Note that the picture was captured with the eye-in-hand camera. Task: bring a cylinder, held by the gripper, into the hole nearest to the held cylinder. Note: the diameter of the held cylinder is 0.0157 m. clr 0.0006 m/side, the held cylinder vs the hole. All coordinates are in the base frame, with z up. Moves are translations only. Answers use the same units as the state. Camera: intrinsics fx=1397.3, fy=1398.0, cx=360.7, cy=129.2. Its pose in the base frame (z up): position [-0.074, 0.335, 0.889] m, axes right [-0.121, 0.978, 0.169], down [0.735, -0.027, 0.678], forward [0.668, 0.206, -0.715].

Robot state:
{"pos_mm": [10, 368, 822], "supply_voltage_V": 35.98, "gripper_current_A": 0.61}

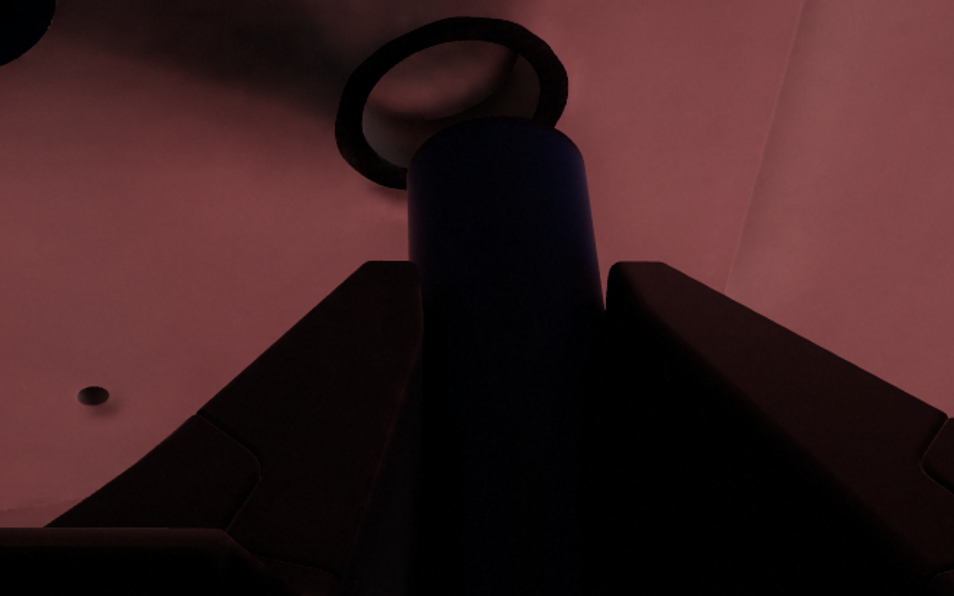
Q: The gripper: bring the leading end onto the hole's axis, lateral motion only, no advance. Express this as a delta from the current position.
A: [0, -2, 0]
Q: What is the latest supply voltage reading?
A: 35.98 V
